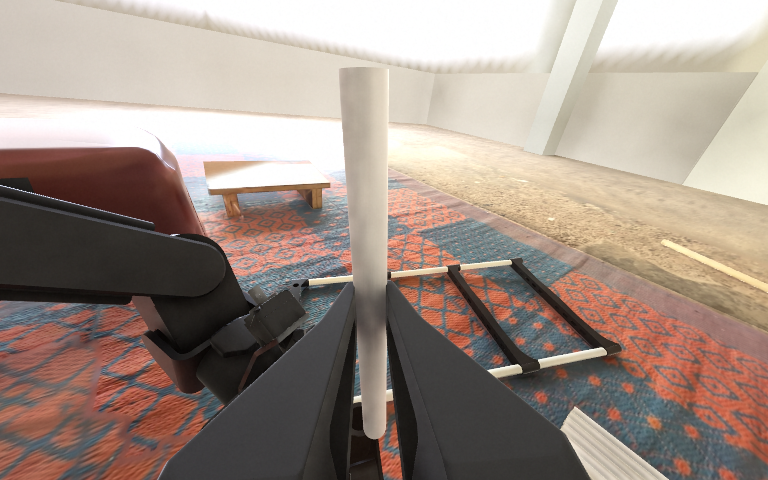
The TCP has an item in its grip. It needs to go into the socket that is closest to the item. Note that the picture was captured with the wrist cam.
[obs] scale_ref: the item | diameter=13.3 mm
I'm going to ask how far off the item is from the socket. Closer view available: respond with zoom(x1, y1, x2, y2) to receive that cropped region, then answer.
zoom(310, 360, 430, 480)
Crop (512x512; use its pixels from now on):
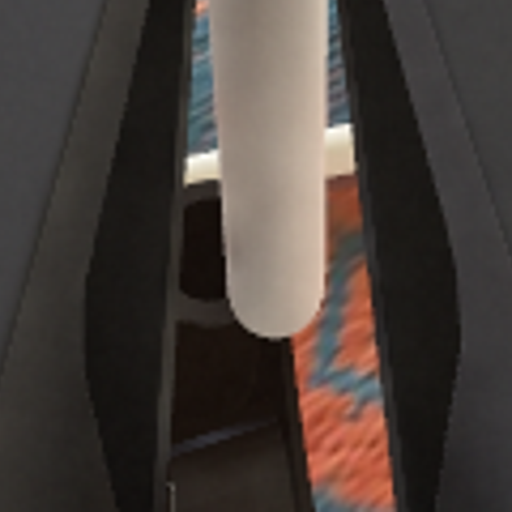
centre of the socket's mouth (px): [210, 248]
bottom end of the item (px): [276, 282]
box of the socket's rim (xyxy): [162, 198, 257, 301]
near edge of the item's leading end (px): [269, 338]
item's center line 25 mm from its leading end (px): [273, 178]
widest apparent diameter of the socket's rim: 103 px
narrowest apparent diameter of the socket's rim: 94 px
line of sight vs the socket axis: 26°
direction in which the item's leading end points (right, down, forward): [0.00, 0.88, 0.48]
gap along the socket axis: 3.0 mm
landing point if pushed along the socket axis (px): [274, 293]
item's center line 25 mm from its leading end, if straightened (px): [294, 180]
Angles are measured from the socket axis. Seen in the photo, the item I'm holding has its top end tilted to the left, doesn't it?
Yes
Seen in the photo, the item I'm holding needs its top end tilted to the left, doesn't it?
No
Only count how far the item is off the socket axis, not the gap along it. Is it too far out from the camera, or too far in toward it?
Too far in toward the camera, 4.4 mm.
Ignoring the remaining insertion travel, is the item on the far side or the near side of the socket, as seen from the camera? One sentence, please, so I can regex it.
It is on the near side.
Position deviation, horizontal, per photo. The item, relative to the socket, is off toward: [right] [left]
Right
